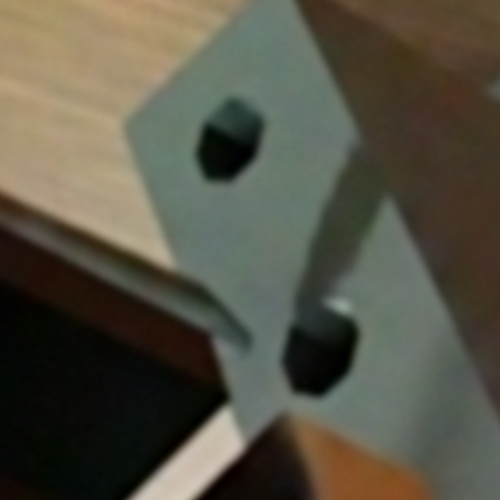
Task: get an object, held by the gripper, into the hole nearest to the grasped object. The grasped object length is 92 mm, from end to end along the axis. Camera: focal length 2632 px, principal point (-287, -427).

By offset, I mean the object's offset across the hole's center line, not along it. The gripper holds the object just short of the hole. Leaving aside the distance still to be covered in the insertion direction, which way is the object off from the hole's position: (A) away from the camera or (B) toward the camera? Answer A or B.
A
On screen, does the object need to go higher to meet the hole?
Yes
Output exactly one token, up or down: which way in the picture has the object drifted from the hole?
down
